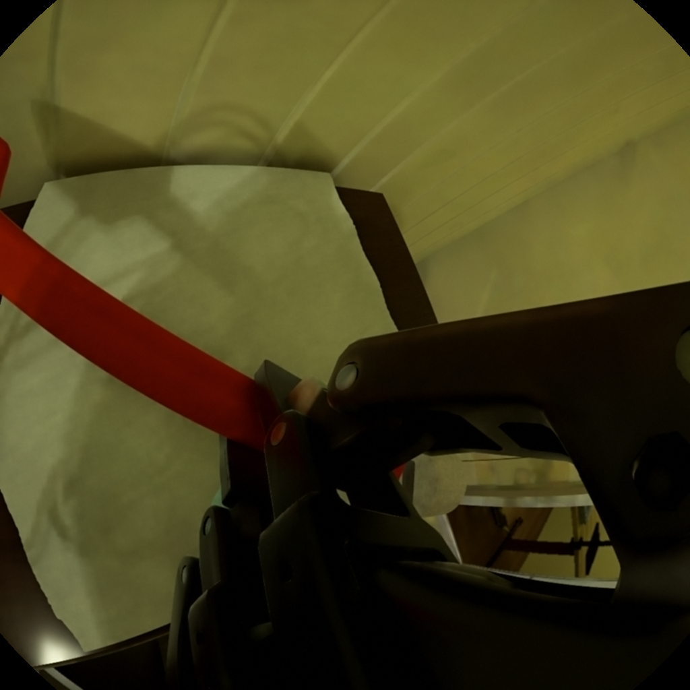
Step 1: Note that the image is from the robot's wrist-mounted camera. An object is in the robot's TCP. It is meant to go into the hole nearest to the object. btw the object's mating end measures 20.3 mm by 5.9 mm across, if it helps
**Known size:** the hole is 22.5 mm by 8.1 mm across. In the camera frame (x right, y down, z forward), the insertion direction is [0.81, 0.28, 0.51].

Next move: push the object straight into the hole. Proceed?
No. Tilt the object's rear end 12° down in the image and 7° away from the camera, pivoting on its leading end. Twist it 14° counterclockwise, as seen from its rear end. Shift the object 3 mm down in the image and 6 mm away from the camera. Then push it straight in.
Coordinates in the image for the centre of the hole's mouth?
(408, 482)
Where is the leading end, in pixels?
(397, 475)
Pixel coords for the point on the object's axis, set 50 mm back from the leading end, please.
(310, 442)
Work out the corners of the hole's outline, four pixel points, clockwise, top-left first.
(403, 460), (415, 460), (412, 505), (400, 503)
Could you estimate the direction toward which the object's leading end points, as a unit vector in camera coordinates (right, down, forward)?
[0.71, 0.49, 0.51]
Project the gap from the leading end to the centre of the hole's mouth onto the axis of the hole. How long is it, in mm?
14 mm
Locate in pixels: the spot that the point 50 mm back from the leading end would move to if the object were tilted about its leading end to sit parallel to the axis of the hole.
(296, 470)
